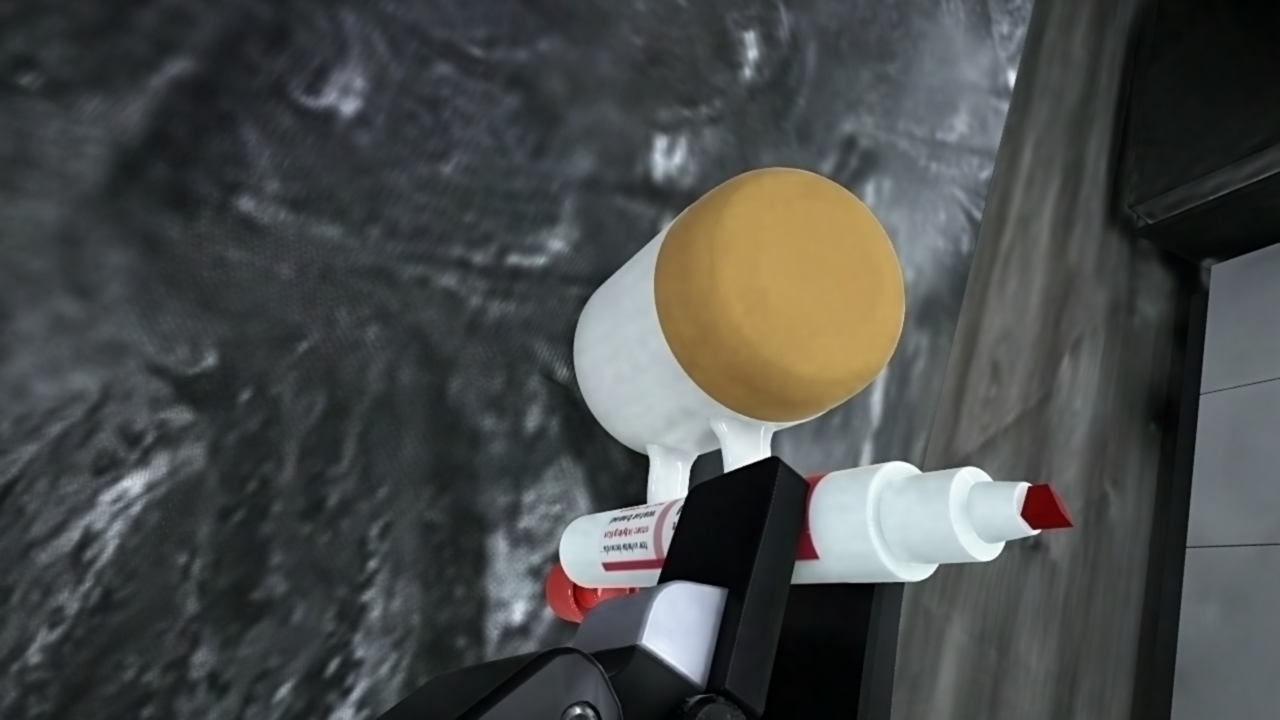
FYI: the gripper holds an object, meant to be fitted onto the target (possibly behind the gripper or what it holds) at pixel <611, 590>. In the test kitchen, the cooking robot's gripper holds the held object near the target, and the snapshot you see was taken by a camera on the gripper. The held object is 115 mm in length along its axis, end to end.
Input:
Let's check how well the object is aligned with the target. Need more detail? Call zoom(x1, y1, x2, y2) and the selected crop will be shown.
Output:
zoom(490, 460, 690, 660)
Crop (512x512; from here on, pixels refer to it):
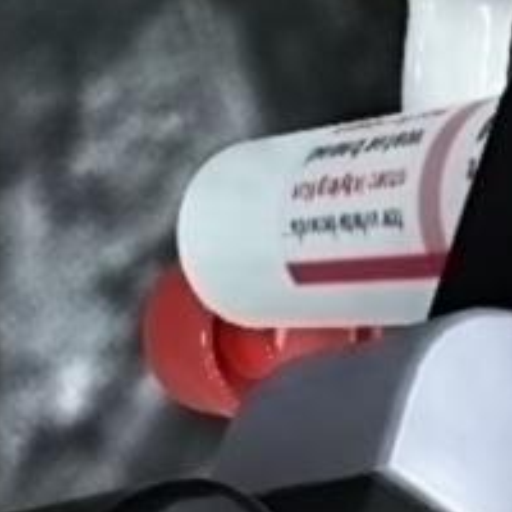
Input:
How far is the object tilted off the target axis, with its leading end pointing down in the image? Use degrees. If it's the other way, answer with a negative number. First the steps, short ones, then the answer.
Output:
Leading end at (254, 233)
20 mm back along its center line: (370, 222)
If it were straight, that would be at (334, 228)
The difference has a component of 6.1 px up in the image
At about 12.14 px/mm, that's 6.1 / 12.14 = 0.5 mm
Its tail end leans asin(0.5 / 20) = 1° that way, so its leading end points down in the image
Answer: 1
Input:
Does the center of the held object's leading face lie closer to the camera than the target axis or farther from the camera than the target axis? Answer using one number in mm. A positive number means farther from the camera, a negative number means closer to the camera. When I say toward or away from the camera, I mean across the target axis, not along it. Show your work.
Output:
Leading end at (254, 233), target at (310, 333)
Gap along the axis ≈ 2.0 mm
Pushed straight on, it lands at (248, 234)
Its miss has a component of 63.8 px closer to the camera
Scale that way ≈ 9.96 px/mm
Offset = 63.8 / 9.96 = 6.4 mm
Answer: -6.4
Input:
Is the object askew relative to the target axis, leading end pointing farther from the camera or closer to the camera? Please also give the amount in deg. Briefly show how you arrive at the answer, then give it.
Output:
If it were straight, the object would be seen about 20° from end-on
It's seen about 29° from end-on
Its tail end leans 29 - 20 = 9° farther from the camera, so its leading end points closer to the camera
Answer: 9° closer
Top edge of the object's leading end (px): (255, 141)
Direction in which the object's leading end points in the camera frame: [-0.54, 0.25, 0.80]
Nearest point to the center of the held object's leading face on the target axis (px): (318, 334)
